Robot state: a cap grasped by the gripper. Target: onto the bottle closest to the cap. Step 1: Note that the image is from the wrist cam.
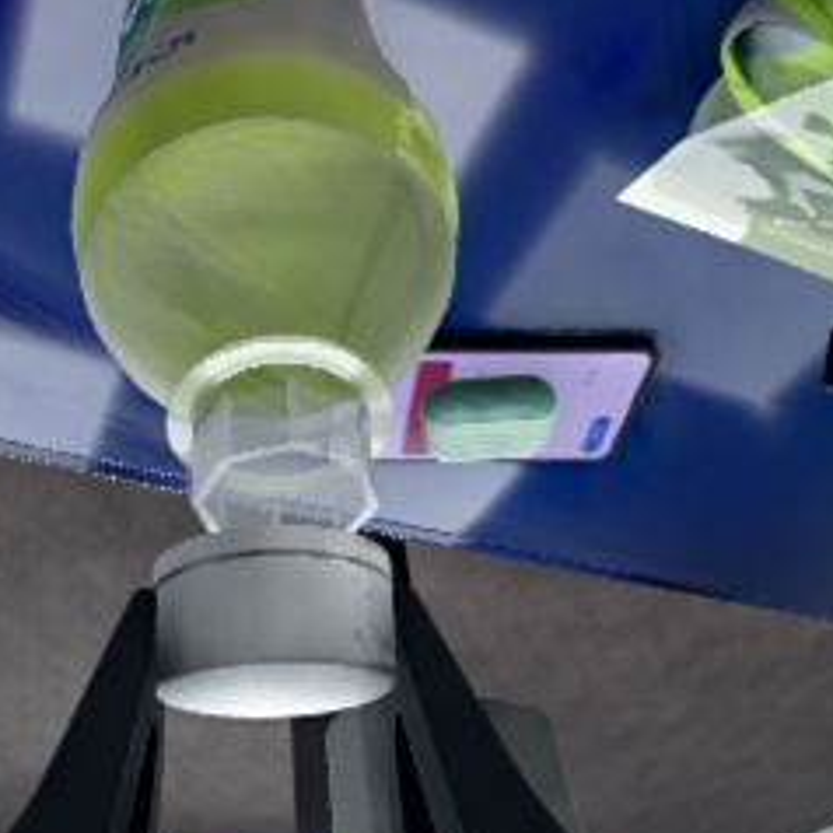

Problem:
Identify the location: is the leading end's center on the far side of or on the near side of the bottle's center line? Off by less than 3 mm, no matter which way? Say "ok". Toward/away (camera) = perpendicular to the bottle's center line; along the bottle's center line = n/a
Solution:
far side
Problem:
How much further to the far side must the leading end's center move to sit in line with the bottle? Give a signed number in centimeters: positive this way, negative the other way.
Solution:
-0.7
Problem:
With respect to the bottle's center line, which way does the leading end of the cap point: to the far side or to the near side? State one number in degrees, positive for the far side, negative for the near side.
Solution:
-14
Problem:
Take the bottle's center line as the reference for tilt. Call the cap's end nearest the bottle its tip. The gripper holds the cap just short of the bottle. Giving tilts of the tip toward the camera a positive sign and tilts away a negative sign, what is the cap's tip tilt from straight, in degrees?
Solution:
+14°
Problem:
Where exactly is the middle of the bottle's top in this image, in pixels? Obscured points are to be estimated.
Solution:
(285, 504)
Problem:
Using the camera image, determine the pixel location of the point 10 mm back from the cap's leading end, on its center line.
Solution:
(274, 645)
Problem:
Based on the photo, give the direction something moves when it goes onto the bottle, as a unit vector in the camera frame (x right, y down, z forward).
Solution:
[-0.05, -0.74, 0.68]
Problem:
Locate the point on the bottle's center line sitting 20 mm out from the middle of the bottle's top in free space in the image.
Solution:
(292, 641)
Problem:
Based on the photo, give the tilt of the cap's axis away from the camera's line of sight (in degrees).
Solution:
70
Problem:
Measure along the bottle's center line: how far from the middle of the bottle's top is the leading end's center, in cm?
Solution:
0.6 cm
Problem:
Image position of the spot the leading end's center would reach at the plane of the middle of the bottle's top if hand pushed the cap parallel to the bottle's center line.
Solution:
(271, 536)
